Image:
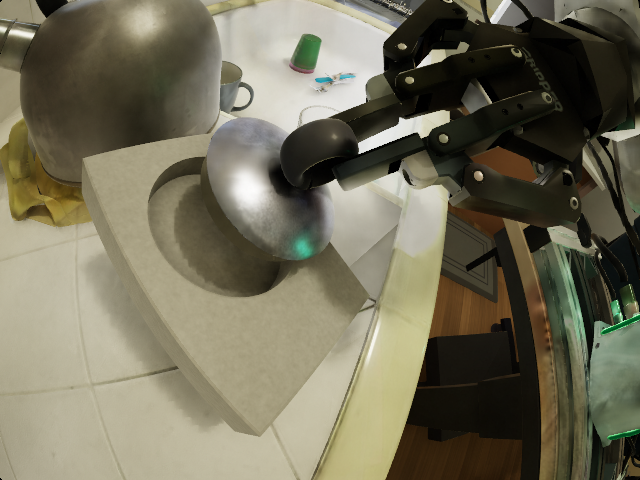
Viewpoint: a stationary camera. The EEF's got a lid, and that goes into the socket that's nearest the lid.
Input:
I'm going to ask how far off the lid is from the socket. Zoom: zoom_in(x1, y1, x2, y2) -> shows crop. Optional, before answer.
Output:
zoom_in(130, 20, 440, 330)
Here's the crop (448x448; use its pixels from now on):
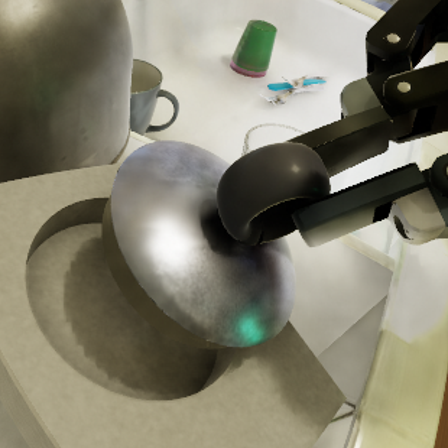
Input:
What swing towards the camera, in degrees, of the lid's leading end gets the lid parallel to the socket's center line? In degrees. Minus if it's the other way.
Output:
3
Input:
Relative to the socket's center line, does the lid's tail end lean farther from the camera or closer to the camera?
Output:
closer
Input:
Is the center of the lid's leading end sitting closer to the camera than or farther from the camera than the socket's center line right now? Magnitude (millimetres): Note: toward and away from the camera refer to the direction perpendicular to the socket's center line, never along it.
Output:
13.7 mm farther
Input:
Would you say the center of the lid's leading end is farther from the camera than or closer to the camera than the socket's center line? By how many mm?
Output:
13.7 mm farther
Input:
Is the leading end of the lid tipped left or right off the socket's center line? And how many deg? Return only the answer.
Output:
9° left
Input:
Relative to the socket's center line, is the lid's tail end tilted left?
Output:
no
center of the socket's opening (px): (142, 285)
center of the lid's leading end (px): (193, 252)
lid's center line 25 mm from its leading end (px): (243, 214)
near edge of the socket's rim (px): (76, 371)
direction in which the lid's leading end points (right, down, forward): [-0.72, 0.35, 0.60]
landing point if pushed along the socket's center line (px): (174, 274)
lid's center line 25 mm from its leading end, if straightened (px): (236, 203)
